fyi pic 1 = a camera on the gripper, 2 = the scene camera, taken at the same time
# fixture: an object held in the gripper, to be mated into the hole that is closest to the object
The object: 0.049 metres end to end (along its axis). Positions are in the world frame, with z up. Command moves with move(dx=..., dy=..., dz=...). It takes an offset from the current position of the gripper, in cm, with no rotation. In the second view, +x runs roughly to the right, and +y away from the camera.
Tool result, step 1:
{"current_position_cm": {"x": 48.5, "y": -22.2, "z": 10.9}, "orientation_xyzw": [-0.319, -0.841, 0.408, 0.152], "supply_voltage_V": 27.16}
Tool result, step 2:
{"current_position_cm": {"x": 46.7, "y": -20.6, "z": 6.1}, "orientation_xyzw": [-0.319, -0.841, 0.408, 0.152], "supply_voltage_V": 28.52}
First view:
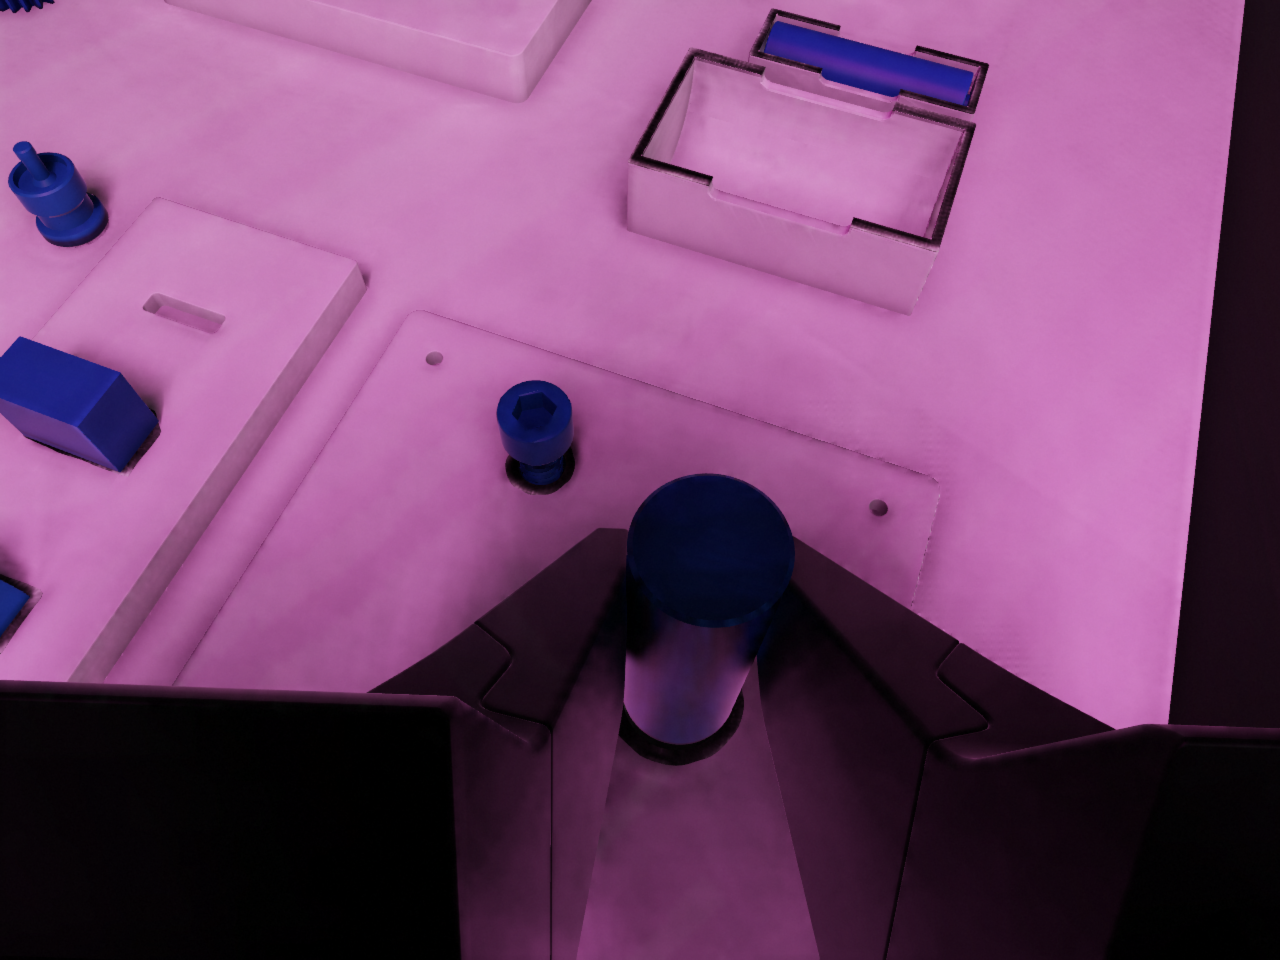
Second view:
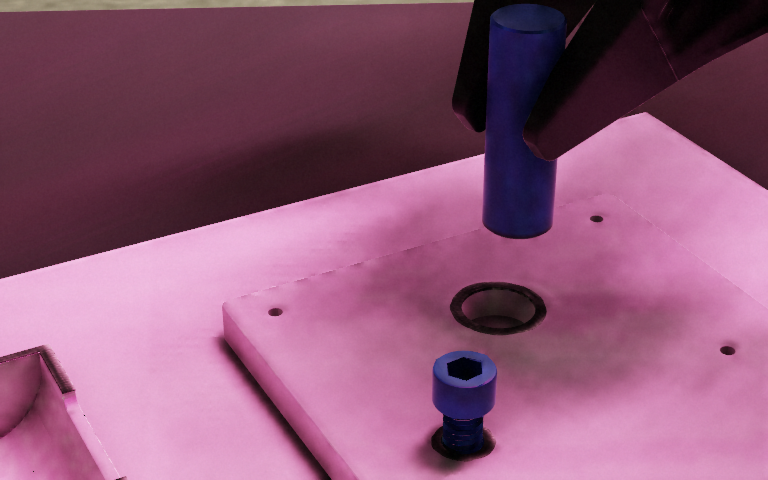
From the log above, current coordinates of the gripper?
{"x": 46.7, "y": -20.6, "z": 6.1}
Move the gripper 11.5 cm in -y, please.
move(dx=0.0, dy=-11.5, dz=0.0)
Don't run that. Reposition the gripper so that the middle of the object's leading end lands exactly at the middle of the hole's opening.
move(dx=-0.4, dy=-0.3, dz=-2.1)
